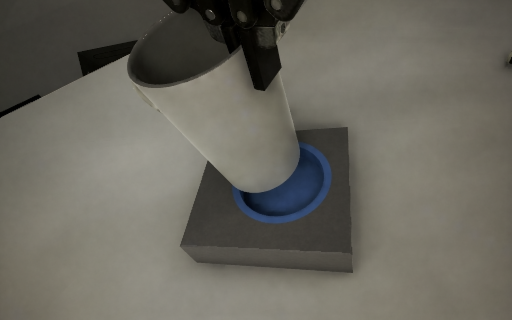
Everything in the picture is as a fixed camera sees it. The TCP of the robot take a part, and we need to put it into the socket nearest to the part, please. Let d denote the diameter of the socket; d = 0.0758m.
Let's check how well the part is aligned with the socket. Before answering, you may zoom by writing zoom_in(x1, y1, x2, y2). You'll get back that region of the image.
zoom_in(120, 0, 410, 290)
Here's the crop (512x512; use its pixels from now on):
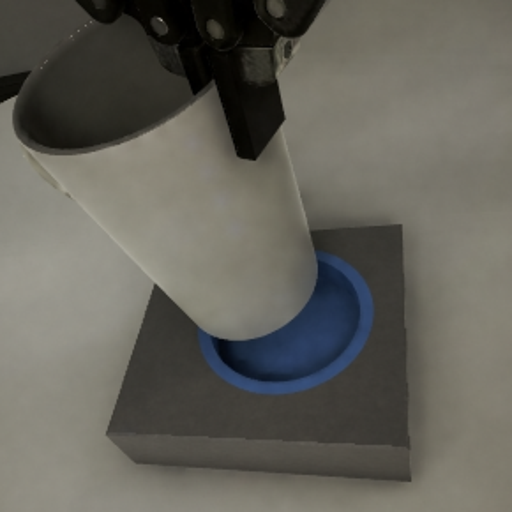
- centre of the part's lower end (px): (249,279)
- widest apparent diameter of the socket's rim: 153 px
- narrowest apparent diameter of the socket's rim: 121 px
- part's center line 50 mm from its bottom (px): (213,215)
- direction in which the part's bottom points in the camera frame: [0.33, 0.55, 0.77]
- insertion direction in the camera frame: [0.26, 0.63, 0.74]
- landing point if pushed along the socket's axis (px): (255,295)
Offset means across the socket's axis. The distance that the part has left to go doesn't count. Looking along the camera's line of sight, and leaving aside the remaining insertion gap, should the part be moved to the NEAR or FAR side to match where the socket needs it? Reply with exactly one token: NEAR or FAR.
NEAR
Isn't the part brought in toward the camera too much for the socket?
No
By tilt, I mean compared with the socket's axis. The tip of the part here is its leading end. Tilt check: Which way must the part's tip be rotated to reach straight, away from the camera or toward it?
The tip must be rotated 3.5° toward the camera.
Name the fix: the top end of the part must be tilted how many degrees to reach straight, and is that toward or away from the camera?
3.5 degrees away from the camera
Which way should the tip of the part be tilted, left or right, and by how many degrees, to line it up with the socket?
Left, 5.0 degrees
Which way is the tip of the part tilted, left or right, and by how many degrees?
Right, 5.0 degrees
